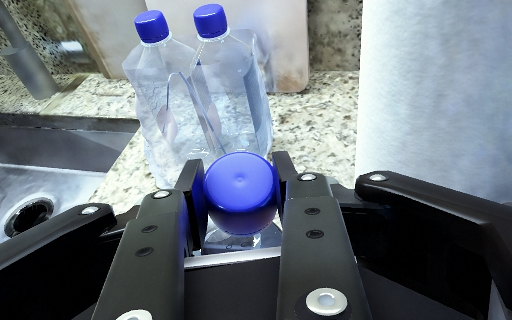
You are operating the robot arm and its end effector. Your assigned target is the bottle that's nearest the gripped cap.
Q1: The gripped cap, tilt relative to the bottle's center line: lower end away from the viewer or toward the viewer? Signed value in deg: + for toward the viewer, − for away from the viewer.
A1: -12
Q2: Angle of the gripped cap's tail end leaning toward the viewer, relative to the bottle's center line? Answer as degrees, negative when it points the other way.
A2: +12
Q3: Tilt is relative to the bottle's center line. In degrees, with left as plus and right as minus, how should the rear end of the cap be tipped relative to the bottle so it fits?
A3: +4°
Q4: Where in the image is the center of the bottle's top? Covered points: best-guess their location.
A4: (217, 219)
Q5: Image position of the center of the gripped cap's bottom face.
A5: (243, 206)
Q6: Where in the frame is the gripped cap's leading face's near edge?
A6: (254, 236)
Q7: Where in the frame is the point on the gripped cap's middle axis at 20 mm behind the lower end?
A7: (240, 182)
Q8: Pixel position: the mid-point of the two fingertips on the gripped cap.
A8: (240, 177)
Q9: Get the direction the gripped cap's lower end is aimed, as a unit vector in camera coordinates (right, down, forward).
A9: [0.03, 0.57, 0.82]
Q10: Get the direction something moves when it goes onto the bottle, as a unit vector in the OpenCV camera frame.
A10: [0.17, 0.70, 0.70]
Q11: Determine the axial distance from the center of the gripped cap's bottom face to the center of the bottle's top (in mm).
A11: 5.3 mm
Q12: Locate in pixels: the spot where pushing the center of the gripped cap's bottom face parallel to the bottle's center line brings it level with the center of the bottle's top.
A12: (245, 213)
